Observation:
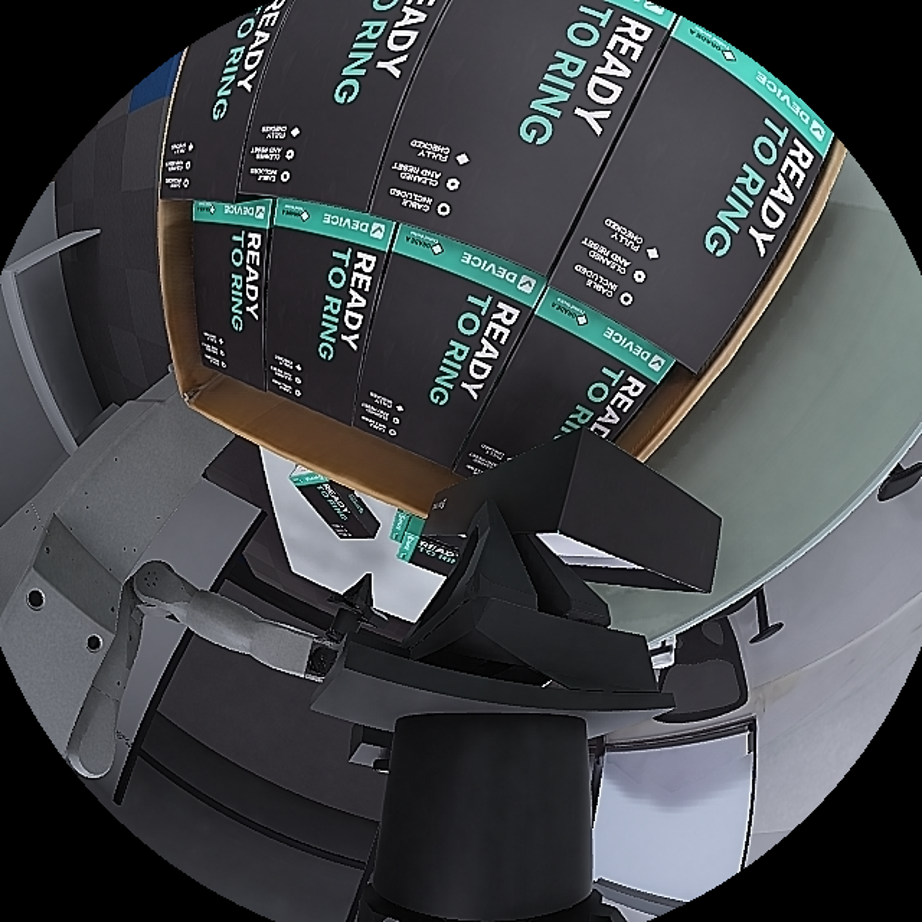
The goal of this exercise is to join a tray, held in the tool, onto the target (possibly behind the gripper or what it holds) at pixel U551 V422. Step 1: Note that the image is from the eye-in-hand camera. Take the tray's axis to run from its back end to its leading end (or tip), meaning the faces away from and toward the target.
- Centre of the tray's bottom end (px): (546, 504)
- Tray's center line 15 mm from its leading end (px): (540, 526)
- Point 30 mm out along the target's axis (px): (550, 445)
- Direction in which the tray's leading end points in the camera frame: [0.33, -0.89, 0.31]
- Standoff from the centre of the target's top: 80.4 mm
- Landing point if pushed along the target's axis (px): (551, 429)
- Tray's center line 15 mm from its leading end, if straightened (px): (545, 522)

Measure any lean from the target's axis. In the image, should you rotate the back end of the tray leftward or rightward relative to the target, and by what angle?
Rightward, 11°

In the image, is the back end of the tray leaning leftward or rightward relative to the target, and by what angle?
Leftward, 11°

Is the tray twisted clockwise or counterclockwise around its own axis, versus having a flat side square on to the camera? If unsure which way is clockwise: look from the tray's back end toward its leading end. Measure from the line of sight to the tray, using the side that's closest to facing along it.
Clockwise

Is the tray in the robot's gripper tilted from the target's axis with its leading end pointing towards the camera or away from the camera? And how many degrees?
26° towards

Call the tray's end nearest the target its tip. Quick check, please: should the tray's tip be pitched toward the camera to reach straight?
No

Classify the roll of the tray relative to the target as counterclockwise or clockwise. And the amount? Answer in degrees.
8° clockwise

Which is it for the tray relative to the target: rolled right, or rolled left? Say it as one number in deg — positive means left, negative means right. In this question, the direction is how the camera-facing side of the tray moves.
-8

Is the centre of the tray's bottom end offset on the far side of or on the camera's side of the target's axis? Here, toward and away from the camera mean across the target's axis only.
Far side

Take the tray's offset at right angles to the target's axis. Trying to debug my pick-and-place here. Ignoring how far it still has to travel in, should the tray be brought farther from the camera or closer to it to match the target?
Closer
